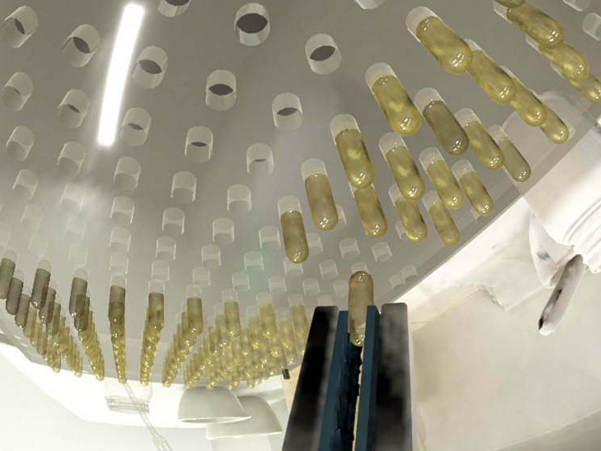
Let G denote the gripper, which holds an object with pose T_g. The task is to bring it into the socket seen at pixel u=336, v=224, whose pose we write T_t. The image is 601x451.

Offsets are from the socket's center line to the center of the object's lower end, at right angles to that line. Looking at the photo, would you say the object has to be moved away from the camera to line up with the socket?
Yes
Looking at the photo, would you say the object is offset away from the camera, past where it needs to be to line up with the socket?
No
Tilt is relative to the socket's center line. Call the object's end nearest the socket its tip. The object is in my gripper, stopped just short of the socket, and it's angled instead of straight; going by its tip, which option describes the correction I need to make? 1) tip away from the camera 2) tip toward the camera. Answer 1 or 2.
2
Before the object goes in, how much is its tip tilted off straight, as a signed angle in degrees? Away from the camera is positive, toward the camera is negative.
+3°
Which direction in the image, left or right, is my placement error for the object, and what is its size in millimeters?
Right, 2.8 mm
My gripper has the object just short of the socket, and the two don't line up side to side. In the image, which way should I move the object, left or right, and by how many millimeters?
Left, 2.8 mm
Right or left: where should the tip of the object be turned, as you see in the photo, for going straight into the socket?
left
